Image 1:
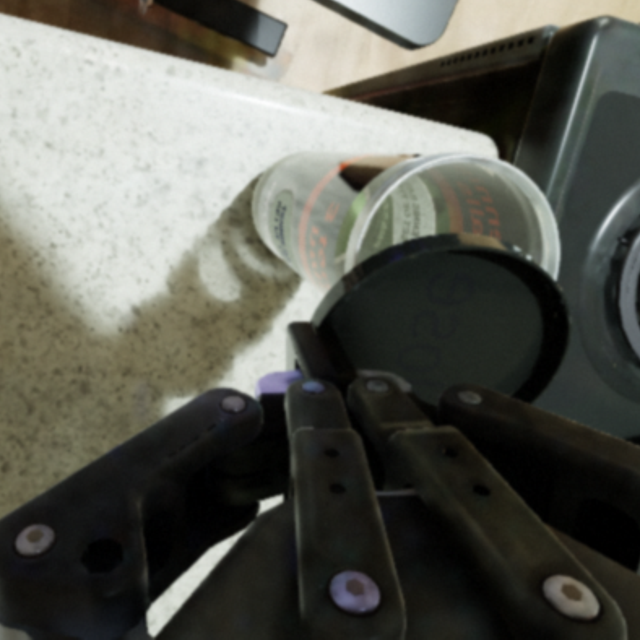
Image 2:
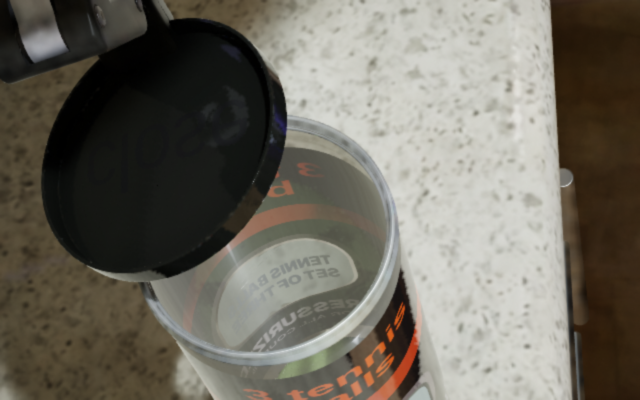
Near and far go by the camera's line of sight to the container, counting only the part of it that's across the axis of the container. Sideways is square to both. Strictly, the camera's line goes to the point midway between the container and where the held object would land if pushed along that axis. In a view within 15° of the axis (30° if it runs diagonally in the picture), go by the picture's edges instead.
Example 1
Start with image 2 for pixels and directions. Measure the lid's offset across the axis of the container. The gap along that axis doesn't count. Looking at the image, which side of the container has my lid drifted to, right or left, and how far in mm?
Left, 13.4 mm

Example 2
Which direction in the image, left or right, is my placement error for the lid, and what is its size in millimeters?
Left, 13.4 mm

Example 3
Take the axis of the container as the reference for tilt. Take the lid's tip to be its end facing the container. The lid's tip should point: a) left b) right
a

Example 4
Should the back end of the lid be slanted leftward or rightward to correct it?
It should be slanted rightward.

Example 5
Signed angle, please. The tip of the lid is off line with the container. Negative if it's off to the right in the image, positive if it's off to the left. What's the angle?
-18°

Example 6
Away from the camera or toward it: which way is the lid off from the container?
away

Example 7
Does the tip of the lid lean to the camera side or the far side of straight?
It leans to the camera side, by 10°.

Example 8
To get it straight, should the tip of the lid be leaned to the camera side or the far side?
Lean it 10° to the far side.
